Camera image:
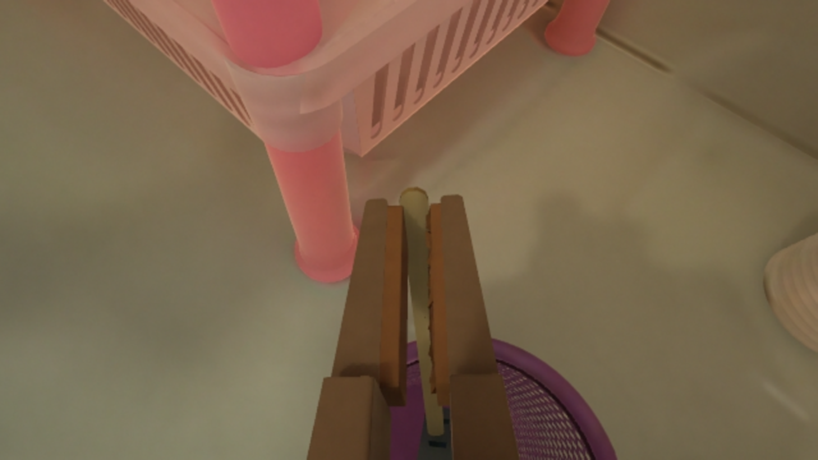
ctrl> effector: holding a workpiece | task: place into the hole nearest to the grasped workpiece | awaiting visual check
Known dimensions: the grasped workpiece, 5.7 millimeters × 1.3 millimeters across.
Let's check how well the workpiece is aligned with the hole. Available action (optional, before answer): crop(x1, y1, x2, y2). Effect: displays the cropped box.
crop(360, 330, 490, 460)
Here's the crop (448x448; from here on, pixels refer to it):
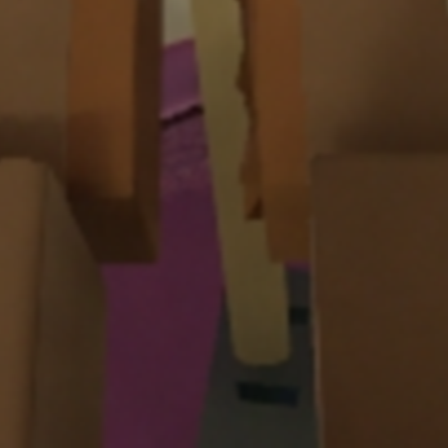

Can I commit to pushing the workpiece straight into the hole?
Not yet. Tilt the workpiece's rear end 14° farther from the camera, pivoting on its leading end. Twist it 9° clockwise, as seen from its rear end. Shift the workpiece 3 mm closer to the camera. Then guide it straight in.

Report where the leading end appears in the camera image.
(263, 358)

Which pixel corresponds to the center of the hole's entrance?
(266, 394)

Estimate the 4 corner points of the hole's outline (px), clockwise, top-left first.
(236, 381), (299, 388), (297, 407), (233, 400)

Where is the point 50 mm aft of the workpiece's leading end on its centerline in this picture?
(237, 91)

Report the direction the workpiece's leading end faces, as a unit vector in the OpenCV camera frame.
[0.08, 0.76, 0.65]

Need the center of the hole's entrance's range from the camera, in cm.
16.5 cm

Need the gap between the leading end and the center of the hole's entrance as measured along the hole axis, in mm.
2 mm

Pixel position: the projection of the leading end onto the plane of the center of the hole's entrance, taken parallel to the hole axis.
(264, 369)

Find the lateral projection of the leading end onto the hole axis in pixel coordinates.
(265, 383)
